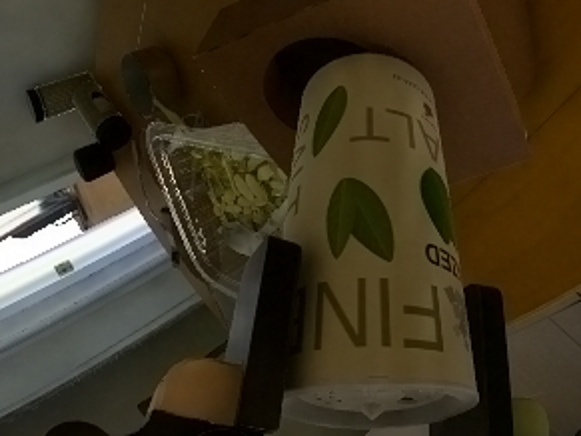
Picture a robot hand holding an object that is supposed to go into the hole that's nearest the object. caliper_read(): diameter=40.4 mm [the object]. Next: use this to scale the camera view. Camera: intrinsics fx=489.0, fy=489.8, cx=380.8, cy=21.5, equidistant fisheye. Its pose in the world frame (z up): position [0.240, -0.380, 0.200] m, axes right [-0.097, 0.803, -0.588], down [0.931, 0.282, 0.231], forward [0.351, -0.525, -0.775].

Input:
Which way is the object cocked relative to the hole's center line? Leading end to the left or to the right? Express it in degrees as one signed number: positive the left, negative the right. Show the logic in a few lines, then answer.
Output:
Leading end at (367, 103)
50 mm back along its center line: (369, 241)
If it were straight, that would be at (359, 239)
The difference has a component of 10.4 px to the right
At about 4.29 px/mm, that's 10.4 / 4.29 = 2.4 mm
Its tail end leans asin(2.4 / 50) = 3° that way, so its leading end points to the left
So: 3

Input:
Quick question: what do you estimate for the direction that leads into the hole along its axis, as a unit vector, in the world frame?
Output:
[-0.17, -0.58, -0.80]

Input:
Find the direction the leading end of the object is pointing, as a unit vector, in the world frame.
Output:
[-0.19, -0.61, -0.77]

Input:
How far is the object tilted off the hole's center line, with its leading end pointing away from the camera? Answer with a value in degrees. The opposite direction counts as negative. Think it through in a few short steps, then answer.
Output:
If it were straight, the object would be seen about 40° from end-on
It's seen about 41° from end-on
Its tail end leans 41 - 40 = 1° further from the camera, so its leading end points nearer to the camera
So: -1

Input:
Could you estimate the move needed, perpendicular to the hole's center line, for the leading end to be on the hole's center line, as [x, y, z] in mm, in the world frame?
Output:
[0.0, -10.4, 7.5]

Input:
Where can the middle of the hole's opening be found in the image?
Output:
(327, 93)

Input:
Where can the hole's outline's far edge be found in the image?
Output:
(323, 139)

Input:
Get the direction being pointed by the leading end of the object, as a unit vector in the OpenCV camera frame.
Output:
[-0.03, -0.52, 0.85]

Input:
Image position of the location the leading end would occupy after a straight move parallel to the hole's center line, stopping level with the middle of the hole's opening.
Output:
(368, 96)

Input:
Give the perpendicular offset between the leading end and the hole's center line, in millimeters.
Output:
12.8 mm
